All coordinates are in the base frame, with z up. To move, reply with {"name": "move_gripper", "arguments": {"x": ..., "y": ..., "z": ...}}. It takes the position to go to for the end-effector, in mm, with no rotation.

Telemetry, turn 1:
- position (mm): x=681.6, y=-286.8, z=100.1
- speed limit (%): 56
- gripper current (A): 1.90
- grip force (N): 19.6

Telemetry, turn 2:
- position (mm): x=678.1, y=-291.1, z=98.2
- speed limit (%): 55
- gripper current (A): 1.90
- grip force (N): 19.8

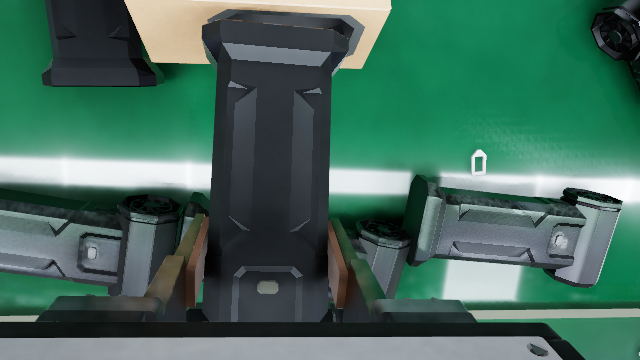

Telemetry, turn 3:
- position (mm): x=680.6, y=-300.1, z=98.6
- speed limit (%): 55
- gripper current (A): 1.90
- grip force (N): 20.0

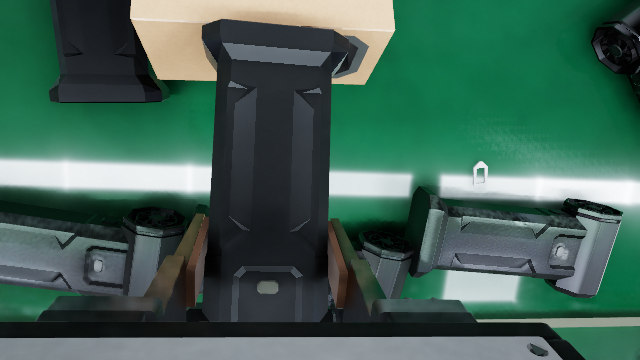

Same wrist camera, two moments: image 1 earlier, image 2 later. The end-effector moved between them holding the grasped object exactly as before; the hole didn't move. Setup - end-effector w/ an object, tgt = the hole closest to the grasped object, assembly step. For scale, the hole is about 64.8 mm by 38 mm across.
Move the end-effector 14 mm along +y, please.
{"name": "move_gripper", "arguments": {"x": 680.6, "y": -286.1, "z": 98.6}}

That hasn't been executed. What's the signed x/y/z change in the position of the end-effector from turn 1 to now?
x=-1.0, y=-13.3, z=-1.5

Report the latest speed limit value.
55%
